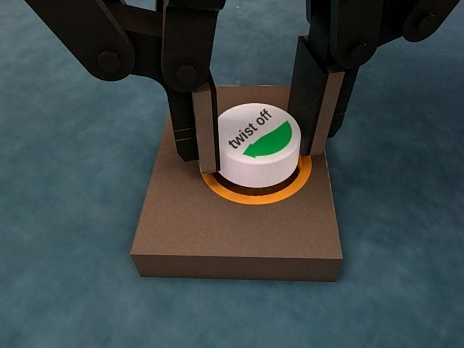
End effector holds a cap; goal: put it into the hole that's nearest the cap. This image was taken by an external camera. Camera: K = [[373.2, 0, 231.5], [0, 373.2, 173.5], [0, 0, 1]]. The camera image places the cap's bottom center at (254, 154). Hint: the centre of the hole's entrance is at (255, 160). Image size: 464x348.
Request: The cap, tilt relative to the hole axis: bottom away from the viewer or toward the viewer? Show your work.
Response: Bottom at (254, 154)
10 mm back along its center line: (256, 135)
If it were straight, that would be at (254, 134)
The difference has a component of 0.6 px toward the viewer
At about 1.82 px/mm, that's 0.6 / 1.82 = 0.3 mm
Its upper end leans asin(0.3 / 10) = 2° that way, so its bottom points away from the viewer
Answer: away
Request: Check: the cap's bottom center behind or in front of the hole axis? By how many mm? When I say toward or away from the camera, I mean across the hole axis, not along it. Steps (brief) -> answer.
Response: Bottom at (254, 154), hole at (255, 160)
Gap along the axis ≈ 3.5 mm
Pushed straight in, it lands at (255, 160)
Its miss has a component of 0.0 px toward the viewer
Scale that way ≈ 1.82 px/mm
Offset = 0.0 / 1.82 = 0.0 mm
Answer: 0.0 mm
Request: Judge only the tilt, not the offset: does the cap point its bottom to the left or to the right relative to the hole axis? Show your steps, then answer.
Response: Bottom at (254, 154)
10 mm back along its center line: (256, 135)
If it were straight, that would be at (254, 134)
The difference has a component of 1.5 px to the right
At about 2.76 px/mm, that's 1.5 / 2.76 = 0.5 mm
Its upper end leans asin(0.5 / 10) = 3° that way, so its bottom points to the left
Answer: left
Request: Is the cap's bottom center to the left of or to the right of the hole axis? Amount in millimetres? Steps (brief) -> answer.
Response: Bottom at (254, 154), hole at (255, 160)
Gap along the axis ≈ 3.5 mm
Pushed straight in, it lands at (255, 160)
Its miss has a component of 0.3 px to the left
Scale that way ≈ 2.57 px/mm
Offset = 0.3 / 2.57 = 0.1 mm
Answer: left, 0.1 mm
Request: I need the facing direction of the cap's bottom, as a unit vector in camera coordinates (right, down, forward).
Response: [0.00, 0.65, 0.76]
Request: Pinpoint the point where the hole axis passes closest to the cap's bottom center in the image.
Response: (255, 154)
